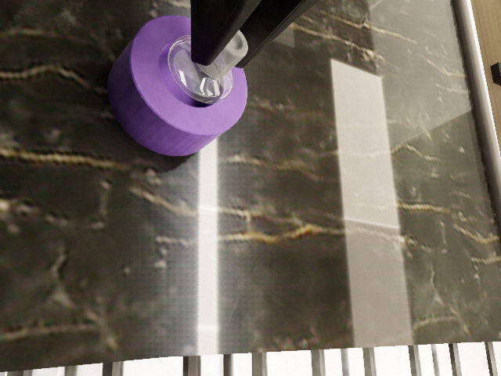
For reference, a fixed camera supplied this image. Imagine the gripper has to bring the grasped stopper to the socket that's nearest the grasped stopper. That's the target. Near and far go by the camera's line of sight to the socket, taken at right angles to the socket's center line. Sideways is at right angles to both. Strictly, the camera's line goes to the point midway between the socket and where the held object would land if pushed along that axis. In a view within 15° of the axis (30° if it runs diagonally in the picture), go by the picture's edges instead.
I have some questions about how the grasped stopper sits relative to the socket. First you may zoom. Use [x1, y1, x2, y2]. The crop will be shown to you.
[120, 40, 270, 190]
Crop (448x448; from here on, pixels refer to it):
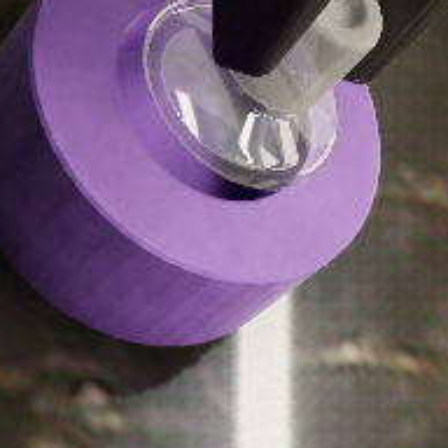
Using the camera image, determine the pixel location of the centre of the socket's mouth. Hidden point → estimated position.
(216, 99)
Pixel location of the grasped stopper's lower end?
(233, 96)
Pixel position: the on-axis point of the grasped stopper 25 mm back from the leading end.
(318, 16)
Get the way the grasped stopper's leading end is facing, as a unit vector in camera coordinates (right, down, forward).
[-0.62, 0.38, 0.69]
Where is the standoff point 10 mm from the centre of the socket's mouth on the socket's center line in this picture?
(243, 72)
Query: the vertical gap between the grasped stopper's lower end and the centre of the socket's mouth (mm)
4 mm
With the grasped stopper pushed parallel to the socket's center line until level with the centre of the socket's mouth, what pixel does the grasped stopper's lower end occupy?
(222, 107)
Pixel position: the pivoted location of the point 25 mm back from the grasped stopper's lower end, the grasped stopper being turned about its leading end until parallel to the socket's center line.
(306, 24)
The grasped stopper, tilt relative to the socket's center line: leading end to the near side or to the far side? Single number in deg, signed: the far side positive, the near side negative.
-8
